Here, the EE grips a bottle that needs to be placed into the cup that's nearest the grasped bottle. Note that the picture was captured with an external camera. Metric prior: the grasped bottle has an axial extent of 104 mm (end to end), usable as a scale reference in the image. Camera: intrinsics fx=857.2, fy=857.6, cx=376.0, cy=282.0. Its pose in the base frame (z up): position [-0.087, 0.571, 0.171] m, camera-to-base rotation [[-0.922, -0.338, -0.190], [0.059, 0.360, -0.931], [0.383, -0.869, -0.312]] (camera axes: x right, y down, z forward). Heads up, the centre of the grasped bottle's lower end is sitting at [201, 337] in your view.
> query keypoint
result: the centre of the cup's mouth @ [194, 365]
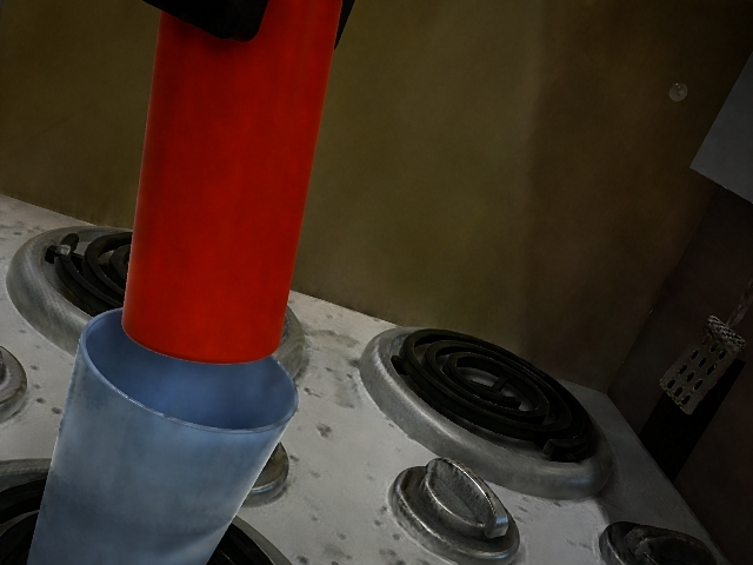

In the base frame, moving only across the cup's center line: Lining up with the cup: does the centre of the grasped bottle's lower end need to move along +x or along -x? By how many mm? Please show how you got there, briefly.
Move right ≈ 0.6 mm, along [-1.00, 0.03, 0.00]
Move farther from the camera ≈ 0.5 mm, along [-0.03, -1.00, 0.00]
x: 0.6 × -1.0 + 0.5 × -0.03 = -0.6 mm
Answer: 0.6 mm -x

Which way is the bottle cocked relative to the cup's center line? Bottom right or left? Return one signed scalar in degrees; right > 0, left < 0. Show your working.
Bottom at [201, 337]
50 mm back along its center line: [237, 101]
If it were straight, that would be at [283, 118]
The difference has a component of 49.6 px left
At about 5.18 px/mm, that's 49.6 / 5.18 = 9.6 mm
Its top leans asin(9.6 / 50) = 11° that way, so its bottom points right
Answer: 11

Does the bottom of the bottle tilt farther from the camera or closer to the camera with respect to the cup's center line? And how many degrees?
6° closer

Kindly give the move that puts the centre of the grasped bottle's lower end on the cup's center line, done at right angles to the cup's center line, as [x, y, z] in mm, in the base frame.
[-0.6, -0.5, 0.0]

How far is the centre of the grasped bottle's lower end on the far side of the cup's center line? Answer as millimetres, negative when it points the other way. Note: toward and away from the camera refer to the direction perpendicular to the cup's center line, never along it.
-0.5

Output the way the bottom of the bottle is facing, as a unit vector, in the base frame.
[-0.19, 0.11, -0.98]
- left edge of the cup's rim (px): [89, 328]
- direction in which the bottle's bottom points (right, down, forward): [-0.19, 0.95, 0.24]
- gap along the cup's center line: 7.1 mm
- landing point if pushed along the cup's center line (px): [190, 365]
